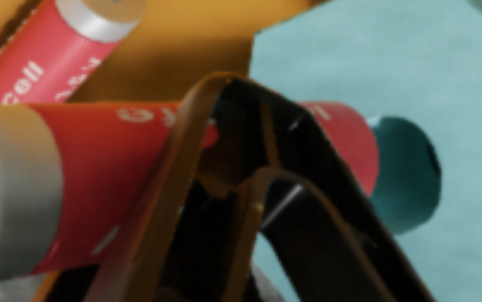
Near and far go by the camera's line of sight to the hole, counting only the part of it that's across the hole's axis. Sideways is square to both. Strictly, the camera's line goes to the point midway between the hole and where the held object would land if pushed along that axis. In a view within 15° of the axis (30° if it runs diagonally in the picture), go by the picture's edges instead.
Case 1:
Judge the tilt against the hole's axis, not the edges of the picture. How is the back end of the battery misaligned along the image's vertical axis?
Tilted up

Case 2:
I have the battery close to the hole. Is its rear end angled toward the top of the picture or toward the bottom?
Top

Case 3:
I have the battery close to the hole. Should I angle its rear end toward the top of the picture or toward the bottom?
Bottom

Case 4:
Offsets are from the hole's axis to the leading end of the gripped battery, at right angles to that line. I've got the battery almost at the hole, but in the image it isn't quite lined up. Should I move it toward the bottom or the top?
bottom

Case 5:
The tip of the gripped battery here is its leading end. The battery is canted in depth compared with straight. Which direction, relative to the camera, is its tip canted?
Toward the camera
